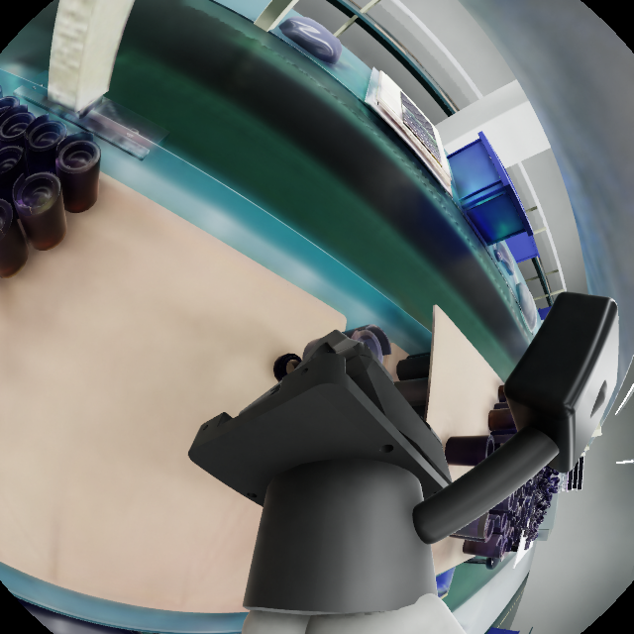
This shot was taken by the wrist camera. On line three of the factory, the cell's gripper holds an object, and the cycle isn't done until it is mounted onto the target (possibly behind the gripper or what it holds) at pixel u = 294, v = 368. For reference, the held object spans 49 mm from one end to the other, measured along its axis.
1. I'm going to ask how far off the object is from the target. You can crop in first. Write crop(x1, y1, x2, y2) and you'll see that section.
crop(230, 270, 380, 420)
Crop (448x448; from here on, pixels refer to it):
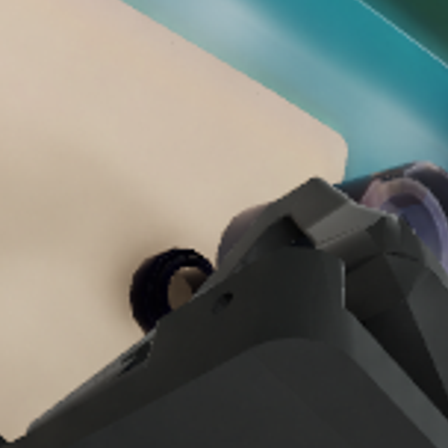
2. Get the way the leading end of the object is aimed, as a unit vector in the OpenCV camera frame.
[-0.64, 0.23, 0.74]
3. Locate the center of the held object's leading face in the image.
(267, 271)
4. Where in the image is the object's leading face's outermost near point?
(214, 281)
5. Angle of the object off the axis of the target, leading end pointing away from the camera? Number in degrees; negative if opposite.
-1
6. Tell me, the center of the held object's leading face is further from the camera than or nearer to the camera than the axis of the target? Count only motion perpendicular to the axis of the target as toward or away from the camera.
further
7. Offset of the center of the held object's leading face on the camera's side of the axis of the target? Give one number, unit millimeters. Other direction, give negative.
-3.0
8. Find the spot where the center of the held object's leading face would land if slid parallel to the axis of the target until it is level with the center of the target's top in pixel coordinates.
(200, 284)
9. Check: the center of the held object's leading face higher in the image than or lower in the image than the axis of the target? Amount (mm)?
2.3 mm higher
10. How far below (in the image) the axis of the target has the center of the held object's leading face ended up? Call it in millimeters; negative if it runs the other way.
-2.3
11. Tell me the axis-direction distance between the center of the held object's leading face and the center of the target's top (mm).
26.7
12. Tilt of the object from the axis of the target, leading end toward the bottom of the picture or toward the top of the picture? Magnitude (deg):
1° up
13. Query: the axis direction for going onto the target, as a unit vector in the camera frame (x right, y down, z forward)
[-0.62, 0.24, 0.74]
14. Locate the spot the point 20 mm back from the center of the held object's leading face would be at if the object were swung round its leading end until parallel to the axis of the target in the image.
(326, 259)
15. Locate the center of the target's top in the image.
(192, 295)
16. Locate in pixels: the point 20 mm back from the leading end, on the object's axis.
(327, 260)
